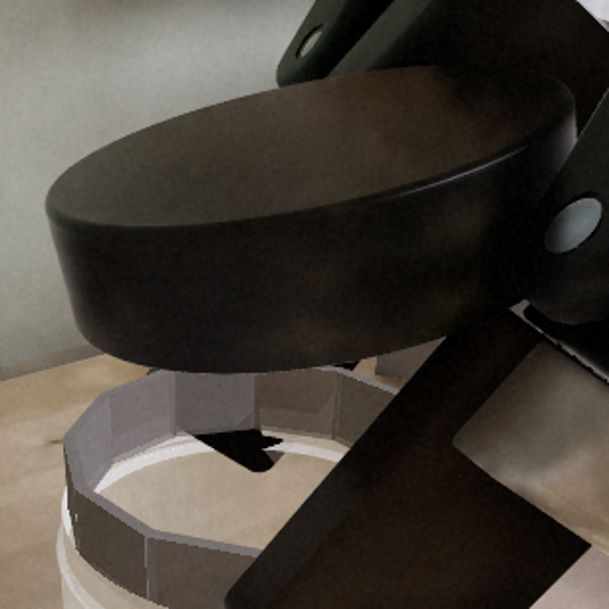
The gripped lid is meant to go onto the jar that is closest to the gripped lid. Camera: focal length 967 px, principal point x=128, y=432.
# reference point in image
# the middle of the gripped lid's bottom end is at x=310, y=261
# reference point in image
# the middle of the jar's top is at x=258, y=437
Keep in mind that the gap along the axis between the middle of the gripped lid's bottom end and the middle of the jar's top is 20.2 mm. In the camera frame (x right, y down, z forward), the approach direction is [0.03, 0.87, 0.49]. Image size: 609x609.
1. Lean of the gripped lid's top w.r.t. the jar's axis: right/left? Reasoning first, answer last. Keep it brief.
Lower end at x=310, y=261
10 mm back along its center line: x=296, y=166
If it were straight, that would be at x=317, y=164
The difference has a component of 20.4 px left
At about 10.26 px/mm, that's 20.4 / 10.26 = 2.0 mm
Its top leans asin(2.0 / 10) = 12° that way, so its lower end points right
So: Left
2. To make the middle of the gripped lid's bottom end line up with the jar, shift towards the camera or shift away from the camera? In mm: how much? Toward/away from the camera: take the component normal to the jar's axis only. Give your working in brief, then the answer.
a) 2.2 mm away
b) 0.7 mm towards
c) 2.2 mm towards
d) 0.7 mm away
Lower end at x=310, y=261, jar at x=258, y=437
Gap along the axis ≈ 20.2 mm
Pushed straight on, it lands at x=299, y=430
Its miss has a component of 9.7 px away from the camera
Scale that way ≈ 4.35 px/mm
Offset = 9.7 / 4.35 = 2.2 mm
So: c
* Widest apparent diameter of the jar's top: 396 px
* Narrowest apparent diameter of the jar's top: 199 px
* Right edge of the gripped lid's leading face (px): x=572, y=218
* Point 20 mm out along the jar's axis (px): x=265, y=269
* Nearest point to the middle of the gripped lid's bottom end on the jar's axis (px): x=265, y=267
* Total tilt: 12°
